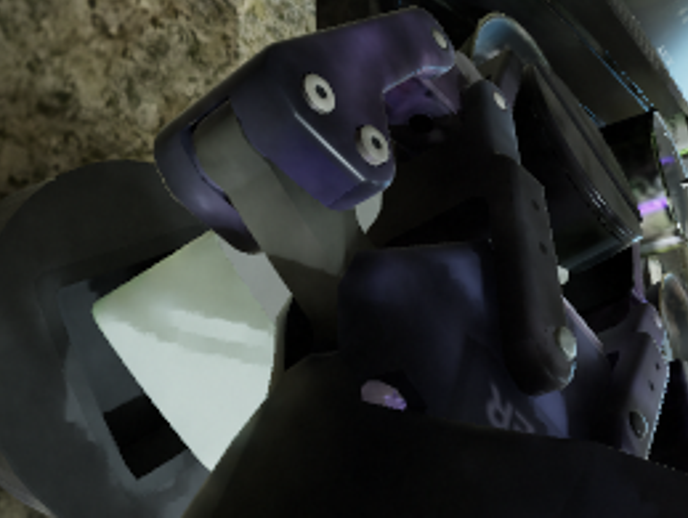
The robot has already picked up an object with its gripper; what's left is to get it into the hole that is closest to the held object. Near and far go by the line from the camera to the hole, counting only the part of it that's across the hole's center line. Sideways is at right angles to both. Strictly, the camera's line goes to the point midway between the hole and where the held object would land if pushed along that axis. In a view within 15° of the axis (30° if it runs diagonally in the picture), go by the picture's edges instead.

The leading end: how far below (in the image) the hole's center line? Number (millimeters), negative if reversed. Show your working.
Leading end at (201, 350), hole at (164, 356)
Gap along the axis ≈ 21.4 mm
Pushed straight in, it lands at (169, 350)
Its miss has a component of 5.7 px up in the image
Scale that way ≈ 2.36 px/mm
Offset = 5.7 / 2.36 = 2.4 mm
=> -2.4
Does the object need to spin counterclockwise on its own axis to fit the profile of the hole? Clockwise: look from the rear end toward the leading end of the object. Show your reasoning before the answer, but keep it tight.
Across its leading end, its midline runs from (147, 271) to (257, 423)
Matched to the hole, that would run from (155, 267) to (250, 430)
So it's rolled about 8° counterclockwise
=> No
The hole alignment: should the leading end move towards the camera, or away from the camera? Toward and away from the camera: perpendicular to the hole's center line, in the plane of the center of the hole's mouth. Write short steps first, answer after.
Leading end at (201, 350), hole at (164, 356)
Gap along the axis ≈ 21.4 mm
Pushed straight in, it lands at (169, 350)
Its miss has a component of 5.4 px away from the camera
Scale that way ≈ 1.93 px/mm
Offset = 5.4 / 1.93 = 2.8 mm
=> Towards
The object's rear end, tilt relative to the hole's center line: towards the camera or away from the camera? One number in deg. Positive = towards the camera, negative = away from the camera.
0
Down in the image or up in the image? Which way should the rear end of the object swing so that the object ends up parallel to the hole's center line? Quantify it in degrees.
Down, 15 degrees
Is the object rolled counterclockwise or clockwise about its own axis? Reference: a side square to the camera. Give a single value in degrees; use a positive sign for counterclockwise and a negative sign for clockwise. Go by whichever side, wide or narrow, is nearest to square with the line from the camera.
12
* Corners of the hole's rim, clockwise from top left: (52, 290), (196, 241), (258, 401), (134, 482)
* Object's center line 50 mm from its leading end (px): (286, 311)
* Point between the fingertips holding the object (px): (548, 153)
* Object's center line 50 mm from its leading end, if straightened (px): (293, 346)
